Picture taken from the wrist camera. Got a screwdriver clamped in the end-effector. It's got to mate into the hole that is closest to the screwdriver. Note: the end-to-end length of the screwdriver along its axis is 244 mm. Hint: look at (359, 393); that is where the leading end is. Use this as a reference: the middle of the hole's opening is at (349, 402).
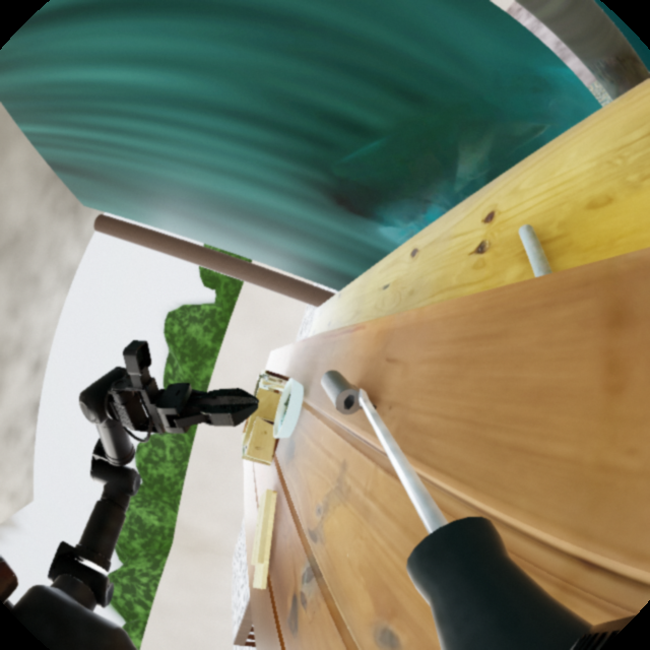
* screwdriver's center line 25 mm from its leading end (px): (366, 404)
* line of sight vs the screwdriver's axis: 18°
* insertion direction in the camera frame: [-0.19, -0.09, 0.98]
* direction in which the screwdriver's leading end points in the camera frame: [-0.04, -0.04, 1.00]
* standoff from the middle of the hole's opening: 0.3 mm
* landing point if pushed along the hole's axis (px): (359, 393)
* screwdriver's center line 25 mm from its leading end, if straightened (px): (371, 405)
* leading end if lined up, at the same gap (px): (349, 402)

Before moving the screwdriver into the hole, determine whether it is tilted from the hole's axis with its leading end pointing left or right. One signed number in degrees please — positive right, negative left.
+9

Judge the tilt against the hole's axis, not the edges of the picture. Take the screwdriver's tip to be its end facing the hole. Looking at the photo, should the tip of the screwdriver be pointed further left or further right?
It should be pointed further left.

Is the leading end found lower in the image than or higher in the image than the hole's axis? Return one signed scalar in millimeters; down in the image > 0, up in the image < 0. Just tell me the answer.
-6.1

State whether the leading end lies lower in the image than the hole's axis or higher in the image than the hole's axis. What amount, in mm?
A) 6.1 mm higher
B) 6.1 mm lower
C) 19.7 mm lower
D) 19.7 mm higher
A

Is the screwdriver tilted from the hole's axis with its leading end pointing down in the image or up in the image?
down

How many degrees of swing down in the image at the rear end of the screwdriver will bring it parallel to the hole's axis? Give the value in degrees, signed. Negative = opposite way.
+3
